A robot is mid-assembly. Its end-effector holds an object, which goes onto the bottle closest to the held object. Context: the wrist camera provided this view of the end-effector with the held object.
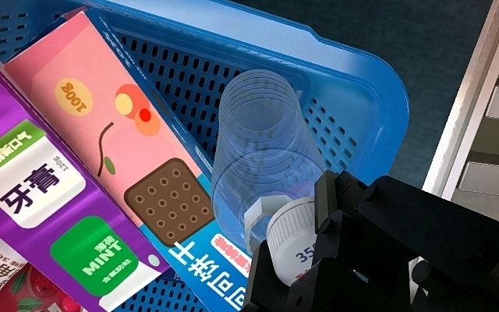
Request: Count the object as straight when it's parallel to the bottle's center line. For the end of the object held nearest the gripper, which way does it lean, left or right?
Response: right

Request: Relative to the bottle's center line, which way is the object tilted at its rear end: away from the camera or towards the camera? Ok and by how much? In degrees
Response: 11° away

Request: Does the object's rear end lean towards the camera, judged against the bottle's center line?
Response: No

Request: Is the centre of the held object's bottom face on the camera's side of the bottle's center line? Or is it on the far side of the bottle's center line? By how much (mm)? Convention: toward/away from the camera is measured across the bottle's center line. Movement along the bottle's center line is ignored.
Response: 7.2 mm to the camera's side

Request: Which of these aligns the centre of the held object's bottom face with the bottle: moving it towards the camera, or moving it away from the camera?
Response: Away
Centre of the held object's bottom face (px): (308, 229)
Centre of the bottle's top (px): (277, 238)
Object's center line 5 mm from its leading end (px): (311, 238)
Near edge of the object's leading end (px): (303, 196)
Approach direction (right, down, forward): [-0.03, -0.40, 0.92]
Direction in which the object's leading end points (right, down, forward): [-0.13, -0.55, 0.82]
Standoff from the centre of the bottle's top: 8.3 mm
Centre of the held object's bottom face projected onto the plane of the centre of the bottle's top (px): (305, 218)
